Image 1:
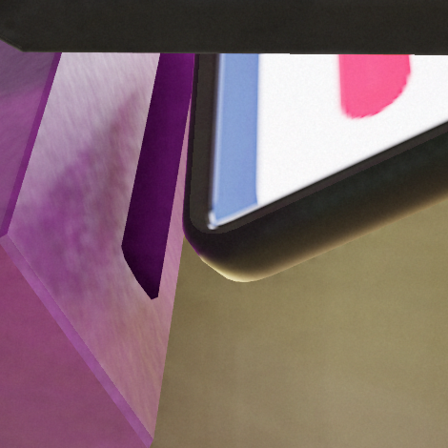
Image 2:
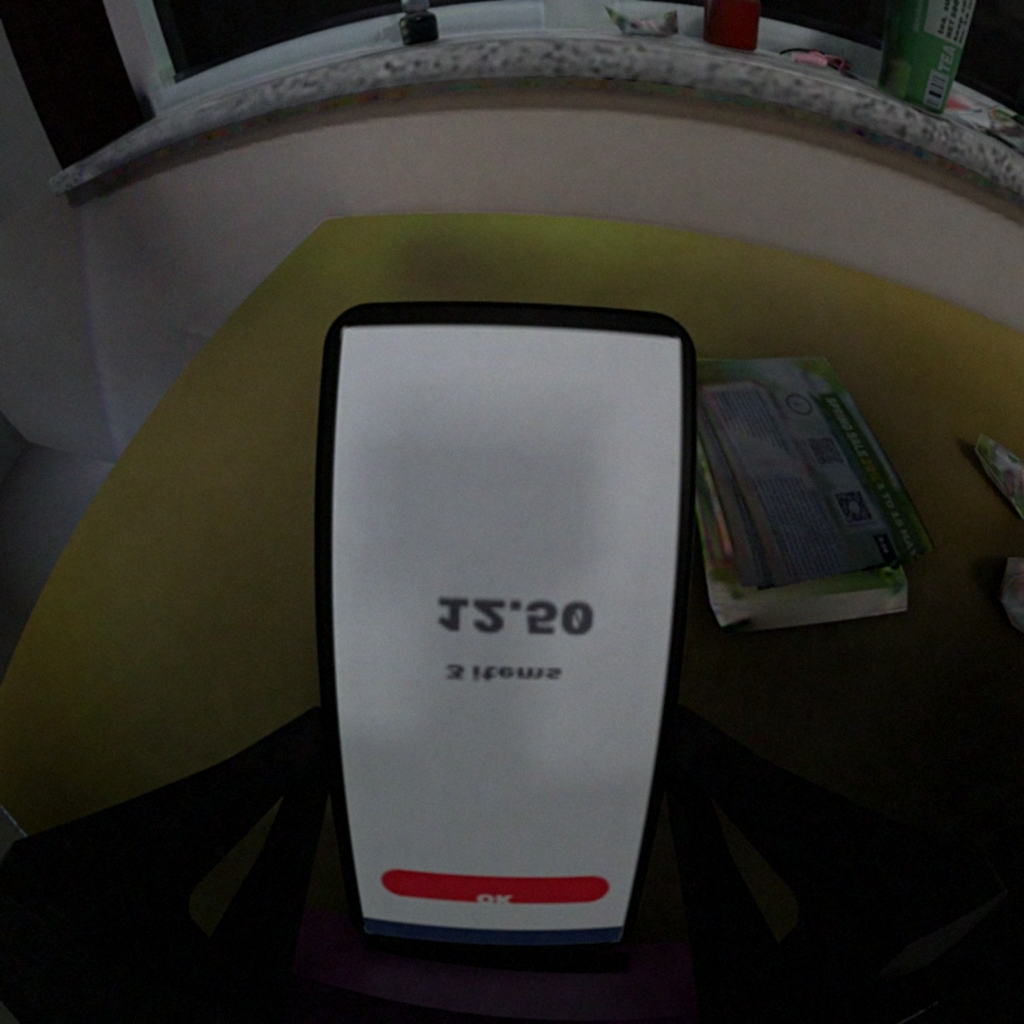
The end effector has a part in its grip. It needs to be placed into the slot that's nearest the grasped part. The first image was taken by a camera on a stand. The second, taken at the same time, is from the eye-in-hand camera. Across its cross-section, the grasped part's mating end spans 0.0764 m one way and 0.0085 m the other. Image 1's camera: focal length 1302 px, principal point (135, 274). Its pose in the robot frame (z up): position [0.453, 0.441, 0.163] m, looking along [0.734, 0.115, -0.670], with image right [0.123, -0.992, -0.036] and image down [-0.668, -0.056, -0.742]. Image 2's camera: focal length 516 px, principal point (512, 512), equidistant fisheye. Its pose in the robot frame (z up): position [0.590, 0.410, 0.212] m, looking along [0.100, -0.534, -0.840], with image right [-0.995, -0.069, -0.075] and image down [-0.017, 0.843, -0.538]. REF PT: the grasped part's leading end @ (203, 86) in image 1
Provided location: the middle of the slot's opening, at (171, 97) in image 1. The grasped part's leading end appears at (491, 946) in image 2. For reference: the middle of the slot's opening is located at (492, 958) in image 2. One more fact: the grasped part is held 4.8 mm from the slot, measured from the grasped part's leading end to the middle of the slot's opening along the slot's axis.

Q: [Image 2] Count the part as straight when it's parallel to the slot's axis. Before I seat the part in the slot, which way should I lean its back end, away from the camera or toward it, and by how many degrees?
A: Away from the camera, by 9.7 degrees.
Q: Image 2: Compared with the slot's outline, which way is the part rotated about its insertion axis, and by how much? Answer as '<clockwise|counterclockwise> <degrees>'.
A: counterclockwise 6.2
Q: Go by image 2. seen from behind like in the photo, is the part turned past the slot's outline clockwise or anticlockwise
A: anticlockwise
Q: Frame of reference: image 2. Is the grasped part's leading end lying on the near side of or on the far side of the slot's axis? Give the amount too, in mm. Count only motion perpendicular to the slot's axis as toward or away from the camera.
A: 0.2 mm to the far side
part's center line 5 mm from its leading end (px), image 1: (232, 70)
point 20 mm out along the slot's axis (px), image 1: (304, 49)
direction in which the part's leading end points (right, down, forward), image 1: [-0.79, 0.36, 0.49]
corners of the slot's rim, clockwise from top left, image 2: (365, 927), (630, 952), (633, 972), (354, 945)
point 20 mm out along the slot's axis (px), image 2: (493, 906)
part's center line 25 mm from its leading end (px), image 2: (493, 887)
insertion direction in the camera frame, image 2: [-0.03, 0.99, -0.13]
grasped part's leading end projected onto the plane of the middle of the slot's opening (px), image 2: (491, 957)
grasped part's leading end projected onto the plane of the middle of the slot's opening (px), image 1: (172, 96)
